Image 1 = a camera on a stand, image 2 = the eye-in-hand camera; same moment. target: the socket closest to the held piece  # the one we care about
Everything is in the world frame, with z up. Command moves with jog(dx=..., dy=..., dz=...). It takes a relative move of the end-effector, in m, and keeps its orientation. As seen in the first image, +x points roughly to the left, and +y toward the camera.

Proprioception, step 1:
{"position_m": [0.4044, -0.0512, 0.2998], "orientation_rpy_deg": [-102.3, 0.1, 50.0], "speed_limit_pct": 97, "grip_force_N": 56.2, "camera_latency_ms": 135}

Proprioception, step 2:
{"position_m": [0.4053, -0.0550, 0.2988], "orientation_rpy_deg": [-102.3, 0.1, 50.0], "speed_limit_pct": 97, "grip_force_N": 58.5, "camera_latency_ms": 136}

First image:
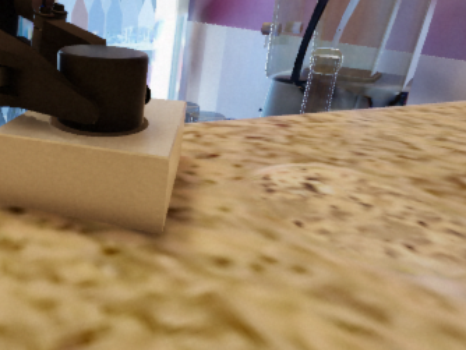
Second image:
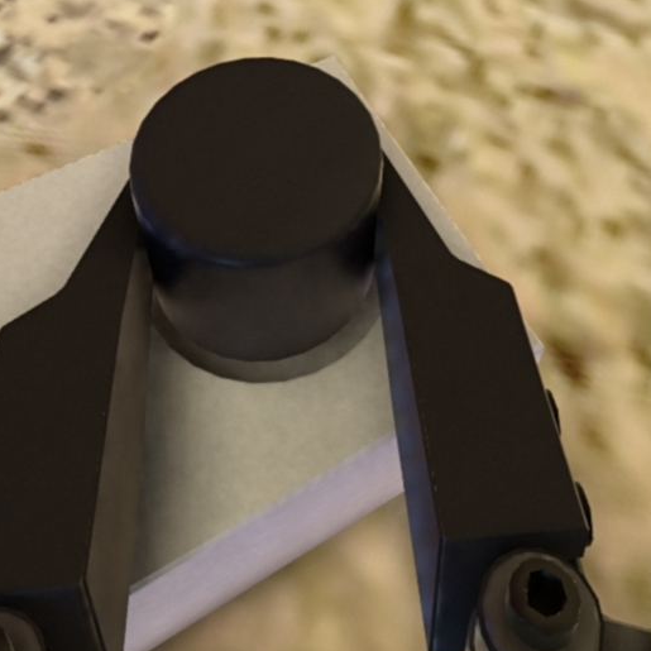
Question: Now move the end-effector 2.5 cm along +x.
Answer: jog(dx=0.0250, dy=0.0000, dz=0.0000)
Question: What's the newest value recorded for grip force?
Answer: 58.5 N
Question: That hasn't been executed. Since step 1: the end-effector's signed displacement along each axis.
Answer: [0.0009, -0.0038, -0.0010]
